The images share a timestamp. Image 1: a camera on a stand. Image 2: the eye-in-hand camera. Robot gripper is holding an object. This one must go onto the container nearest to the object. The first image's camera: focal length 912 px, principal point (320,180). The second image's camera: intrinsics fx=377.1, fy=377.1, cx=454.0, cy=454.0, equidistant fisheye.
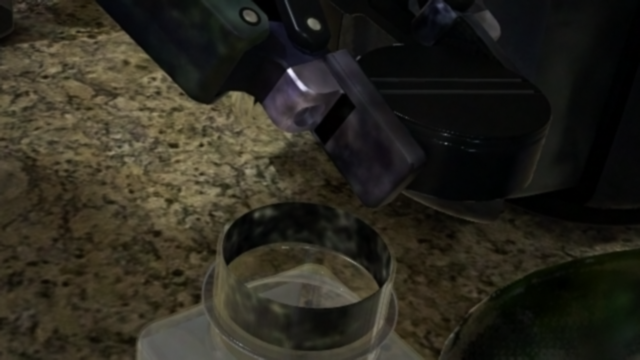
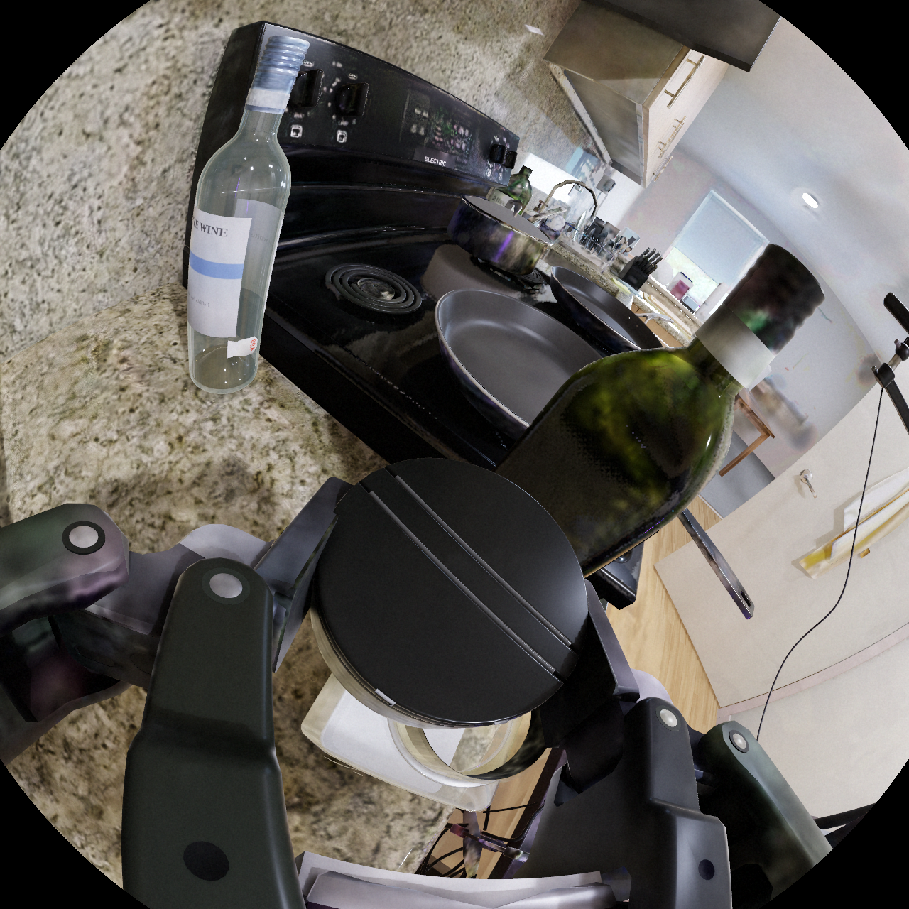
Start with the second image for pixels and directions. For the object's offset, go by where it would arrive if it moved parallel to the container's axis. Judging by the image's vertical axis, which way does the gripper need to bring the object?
Down
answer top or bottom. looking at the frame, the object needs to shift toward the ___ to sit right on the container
bottom
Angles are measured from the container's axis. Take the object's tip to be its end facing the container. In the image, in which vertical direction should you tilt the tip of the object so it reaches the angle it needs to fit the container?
Up
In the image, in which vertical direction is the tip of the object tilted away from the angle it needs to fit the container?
Down
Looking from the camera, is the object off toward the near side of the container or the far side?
Near side
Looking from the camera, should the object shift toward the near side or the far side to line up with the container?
Far side
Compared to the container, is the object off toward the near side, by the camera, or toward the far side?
Toward the near side, 22.0 mm.
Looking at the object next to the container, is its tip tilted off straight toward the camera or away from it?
Its tip is tilted off away from the camera.
